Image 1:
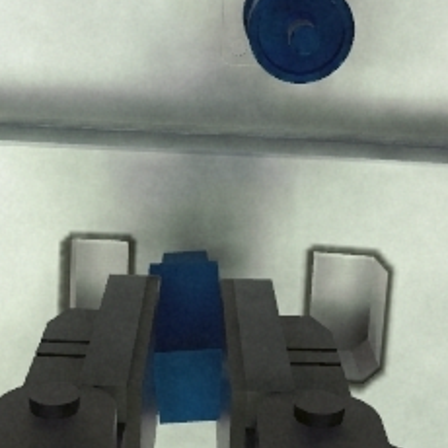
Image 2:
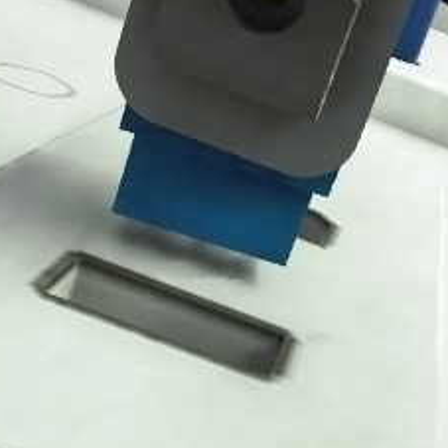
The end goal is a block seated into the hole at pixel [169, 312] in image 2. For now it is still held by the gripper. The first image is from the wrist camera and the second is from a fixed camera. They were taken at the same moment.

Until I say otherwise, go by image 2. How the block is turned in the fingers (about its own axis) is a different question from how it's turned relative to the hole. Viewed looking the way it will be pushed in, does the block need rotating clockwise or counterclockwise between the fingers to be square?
clockwise
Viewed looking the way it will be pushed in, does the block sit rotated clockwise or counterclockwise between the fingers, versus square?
counterclockwise
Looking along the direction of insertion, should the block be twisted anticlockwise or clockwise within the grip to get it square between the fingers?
clockwise
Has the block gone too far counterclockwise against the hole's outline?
Yes
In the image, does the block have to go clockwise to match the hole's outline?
Yes.
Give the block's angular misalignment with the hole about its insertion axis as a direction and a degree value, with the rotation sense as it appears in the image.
anticlockwise 9 deg
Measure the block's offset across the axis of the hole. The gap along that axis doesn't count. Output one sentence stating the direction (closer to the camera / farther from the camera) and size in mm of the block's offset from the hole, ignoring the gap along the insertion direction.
The block is 14.0 mm farther from the camera.
